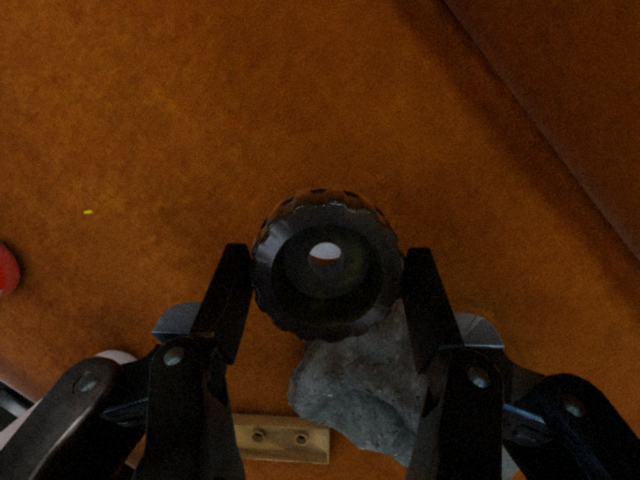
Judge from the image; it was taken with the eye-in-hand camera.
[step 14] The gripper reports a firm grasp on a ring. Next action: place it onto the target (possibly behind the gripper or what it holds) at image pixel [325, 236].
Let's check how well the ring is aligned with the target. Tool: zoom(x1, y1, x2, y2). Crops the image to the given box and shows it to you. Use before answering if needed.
zoom(230, 130, 440, 340)
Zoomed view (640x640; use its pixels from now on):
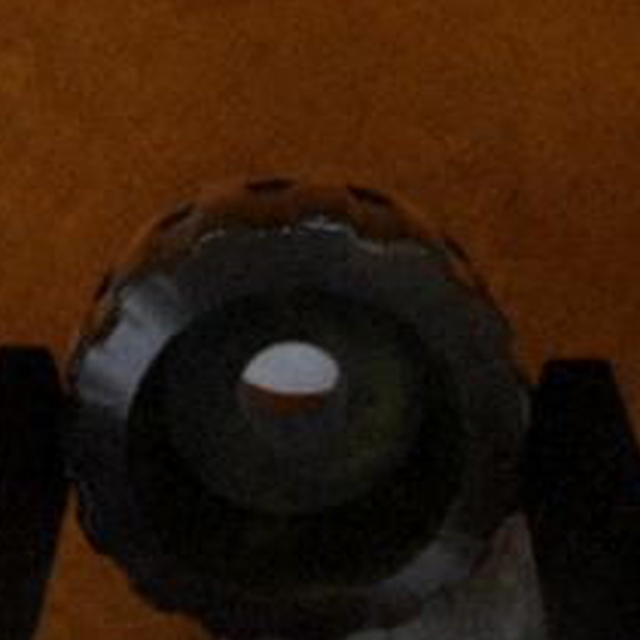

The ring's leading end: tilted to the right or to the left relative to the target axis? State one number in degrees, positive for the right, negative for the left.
-5.9

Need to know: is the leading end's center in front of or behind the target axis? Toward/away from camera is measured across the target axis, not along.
behind

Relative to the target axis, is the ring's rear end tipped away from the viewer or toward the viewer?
toward

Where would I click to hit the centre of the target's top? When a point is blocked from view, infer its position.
[290, 323]

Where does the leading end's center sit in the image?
[289, 364]

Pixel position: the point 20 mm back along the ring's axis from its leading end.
[294, 415]

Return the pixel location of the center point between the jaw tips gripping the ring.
[304, 374]

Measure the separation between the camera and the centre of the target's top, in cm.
13.2 cm

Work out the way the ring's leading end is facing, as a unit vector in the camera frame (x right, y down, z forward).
[-0.01, -0.30, 0.95]

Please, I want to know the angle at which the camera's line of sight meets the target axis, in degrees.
18.1°

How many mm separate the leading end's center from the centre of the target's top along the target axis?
8.7 mm

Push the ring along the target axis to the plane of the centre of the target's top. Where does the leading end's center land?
[293, 346]
